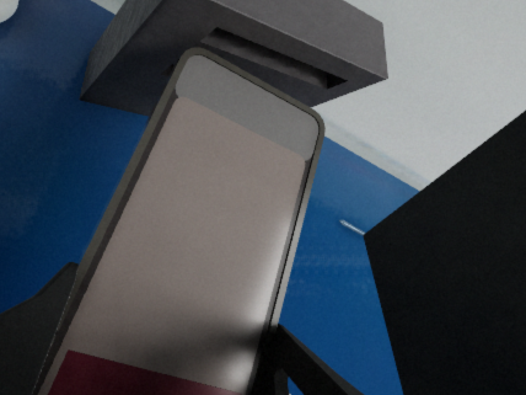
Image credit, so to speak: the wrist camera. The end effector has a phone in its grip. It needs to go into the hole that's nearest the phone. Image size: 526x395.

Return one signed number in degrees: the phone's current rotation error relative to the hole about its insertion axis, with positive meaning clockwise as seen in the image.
-9
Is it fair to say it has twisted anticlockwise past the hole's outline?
Yes
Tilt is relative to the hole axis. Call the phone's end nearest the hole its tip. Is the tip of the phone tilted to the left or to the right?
The tip is tilted to the right.
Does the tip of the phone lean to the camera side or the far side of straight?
It leans to the far side, by 6°.
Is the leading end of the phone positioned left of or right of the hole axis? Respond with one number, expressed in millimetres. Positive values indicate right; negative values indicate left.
-10.3
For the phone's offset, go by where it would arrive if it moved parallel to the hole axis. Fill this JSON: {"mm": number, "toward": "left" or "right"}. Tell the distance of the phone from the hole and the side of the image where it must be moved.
{"mm": 10.3, "toward": "right"}
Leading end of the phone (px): (258, 85)
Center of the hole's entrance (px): (280, 62)
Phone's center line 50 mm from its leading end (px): (221, 186)
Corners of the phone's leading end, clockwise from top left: (198, 44), (321, 114), (308, 119), (190, 54)
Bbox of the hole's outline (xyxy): [199, 27, 348, 89]
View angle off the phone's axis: 62 degrees
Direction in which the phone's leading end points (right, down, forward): [0.30, -0.85, 0.44]
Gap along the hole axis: 12.5 mm
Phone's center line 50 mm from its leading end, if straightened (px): (253, 194)
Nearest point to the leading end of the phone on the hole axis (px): (280, 86)
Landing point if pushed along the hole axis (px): (259, 61)
